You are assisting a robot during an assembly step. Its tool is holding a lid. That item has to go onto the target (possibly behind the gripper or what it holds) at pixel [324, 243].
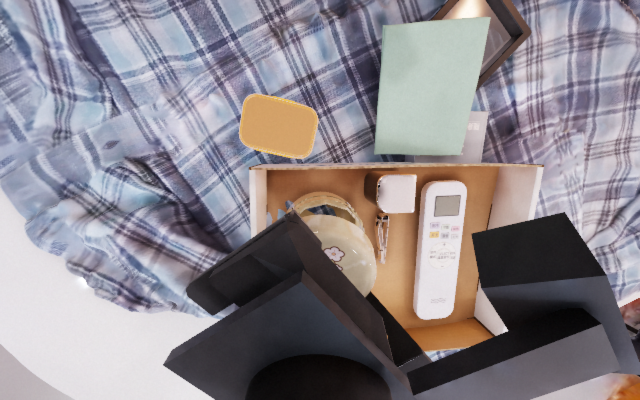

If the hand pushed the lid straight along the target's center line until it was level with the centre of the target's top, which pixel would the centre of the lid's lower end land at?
(320, 247)
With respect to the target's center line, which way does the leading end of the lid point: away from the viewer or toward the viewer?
Toward
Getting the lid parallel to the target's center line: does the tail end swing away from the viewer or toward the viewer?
Toward
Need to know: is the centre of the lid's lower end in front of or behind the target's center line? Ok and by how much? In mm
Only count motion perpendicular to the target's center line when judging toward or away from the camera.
Behind, 2.6 mm
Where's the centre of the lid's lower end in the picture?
(323, 258)
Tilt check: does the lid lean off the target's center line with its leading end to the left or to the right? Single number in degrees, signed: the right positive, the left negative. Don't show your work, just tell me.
14
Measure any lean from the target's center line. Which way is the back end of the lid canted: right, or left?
It's canted left.
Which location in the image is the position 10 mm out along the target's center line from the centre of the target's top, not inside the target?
(325, 248)
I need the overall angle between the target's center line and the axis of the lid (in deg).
18 deg
